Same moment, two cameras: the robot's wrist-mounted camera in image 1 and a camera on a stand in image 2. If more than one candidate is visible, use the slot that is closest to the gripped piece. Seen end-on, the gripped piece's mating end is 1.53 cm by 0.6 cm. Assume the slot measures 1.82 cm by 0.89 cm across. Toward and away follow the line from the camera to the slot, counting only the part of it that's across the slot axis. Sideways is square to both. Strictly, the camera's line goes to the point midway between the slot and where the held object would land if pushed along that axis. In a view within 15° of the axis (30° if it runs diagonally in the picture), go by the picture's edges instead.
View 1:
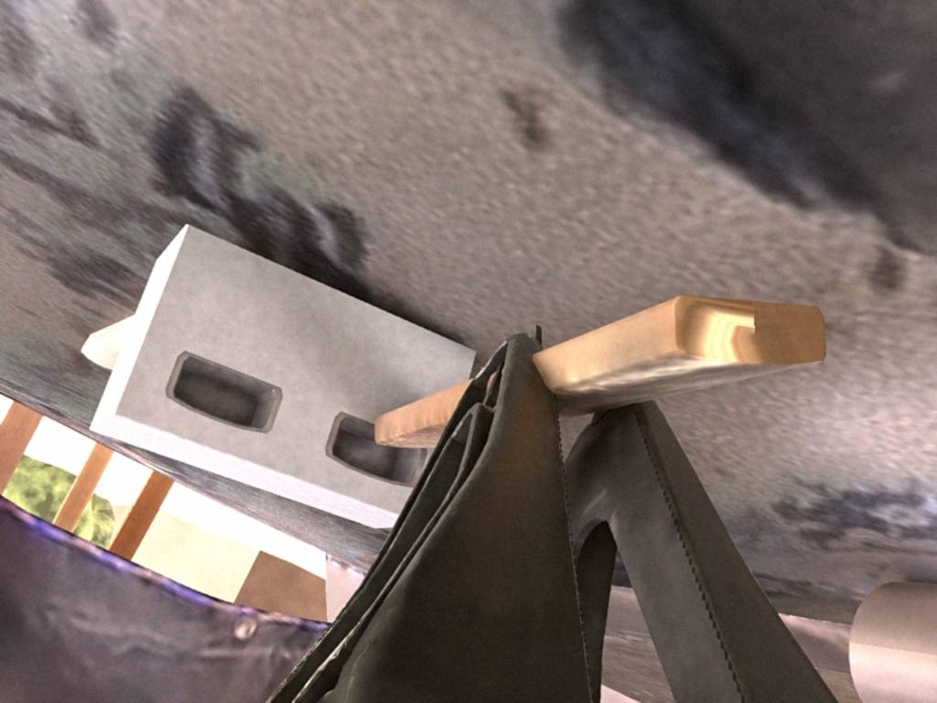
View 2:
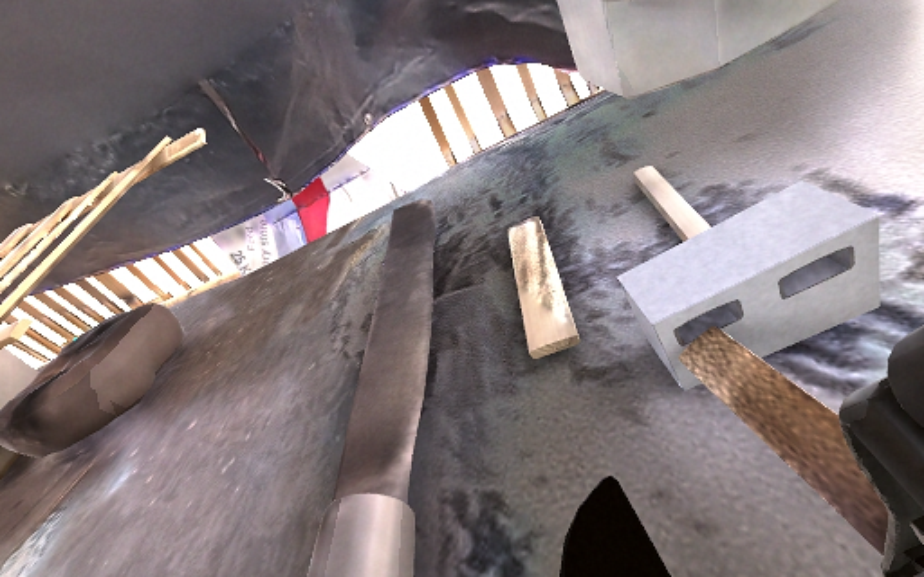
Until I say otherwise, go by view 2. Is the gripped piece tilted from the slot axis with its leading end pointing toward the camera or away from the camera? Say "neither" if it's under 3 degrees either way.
neither

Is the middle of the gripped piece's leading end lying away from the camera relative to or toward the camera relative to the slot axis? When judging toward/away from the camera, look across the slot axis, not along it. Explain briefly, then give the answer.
View 2: leading end at [699, 345], slot at [708, 322]
View 1: leading end at [411, 432], slot at [377, 452]
Let g be the gap along the axis, d the offset away from view 2's camera, and s the offset to the right in view 2
s ≈ -6.4 mm
In view 2 it looks 3.9 mm out along the axis: 0.79 g + 0.62 d + 0.02 s = 3.9
In view 1 it looks -2.4 mm across the axis (down is positive): -0.95 d - 0.3 s = -2.4
Solving: g = 1.5 mm, d = 4.5 mm
Answer: away

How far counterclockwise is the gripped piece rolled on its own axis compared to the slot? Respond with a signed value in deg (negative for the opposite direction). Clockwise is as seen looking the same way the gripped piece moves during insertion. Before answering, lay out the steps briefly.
Across its leading end, its midline runs from [680, 361] to [717, 328]
Matched to the slot, that would run from [677, 357] to [720, 332]
So it's rolled about 18° counterclockwise
Answer: 18

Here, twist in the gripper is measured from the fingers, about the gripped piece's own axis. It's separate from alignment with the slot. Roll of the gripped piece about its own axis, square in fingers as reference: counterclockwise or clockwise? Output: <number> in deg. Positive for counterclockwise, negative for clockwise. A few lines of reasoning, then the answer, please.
Across its leading end, its midline runs from [680, 361] to [717, 328]
Square in the fingers, that would run from [677, 356] to [721, 333]
So it's rolled about 23° counterclockwise
Answer: 23

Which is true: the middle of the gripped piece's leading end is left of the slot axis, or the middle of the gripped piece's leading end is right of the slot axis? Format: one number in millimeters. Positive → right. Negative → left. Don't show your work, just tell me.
-6.4
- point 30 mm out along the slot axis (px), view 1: [446, 437]
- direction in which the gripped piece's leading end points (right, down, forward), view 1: [-0.34, 0.16, 0.93]
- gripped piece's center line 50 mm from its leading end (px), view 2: [861, 481]
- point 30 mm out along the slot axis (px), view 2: [778, 398]
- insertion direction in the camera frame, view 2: [-0.08, -0.56, 0.82]
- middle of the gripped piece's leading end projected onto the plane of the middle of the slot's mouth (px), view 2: [696, 341]
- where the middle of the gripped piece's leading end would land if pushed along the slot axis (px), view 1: [408, 433]
